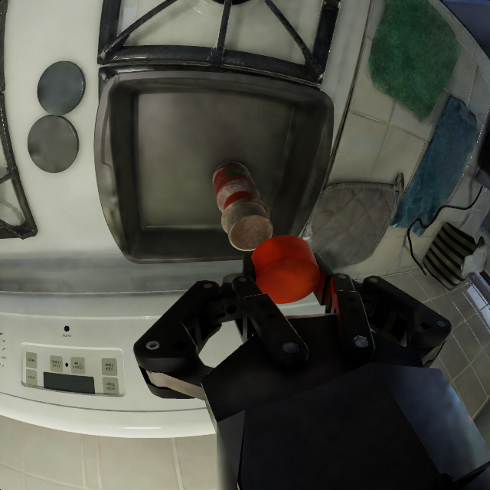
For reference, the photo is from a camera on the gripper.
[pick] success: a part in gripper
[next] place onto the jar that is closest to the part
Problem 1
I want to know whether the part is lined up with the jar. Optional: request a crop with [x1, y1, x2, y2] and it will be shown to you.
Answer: [200, 180, 340, 320]
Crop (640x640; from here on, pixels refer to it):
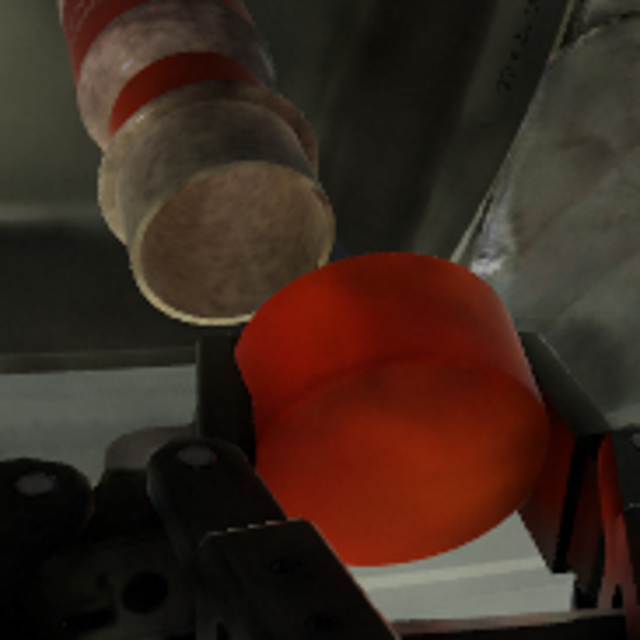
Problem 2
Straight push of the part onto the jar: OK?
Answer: Not yet. Swing the part's rear end 8° right and 4° away from the camera, pivoting on its leading end. Move the part 13.8 mm left and 6.2 mm away from the camera. Then push it straight on.
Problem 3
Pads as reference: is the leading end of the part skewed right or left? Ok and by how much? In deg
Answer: Left, 2°
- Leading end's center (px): [374, 364]
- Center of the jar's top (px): [235, 248]
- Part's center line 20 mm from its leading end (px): [397, 464]
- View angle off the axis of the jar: 41°
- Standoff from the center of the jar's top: 43.9 mm
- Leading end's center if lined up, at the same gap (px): [301, 422]
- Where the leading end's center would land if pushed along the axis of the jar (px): [294, 194]
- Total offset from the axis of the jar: 15.1 mm
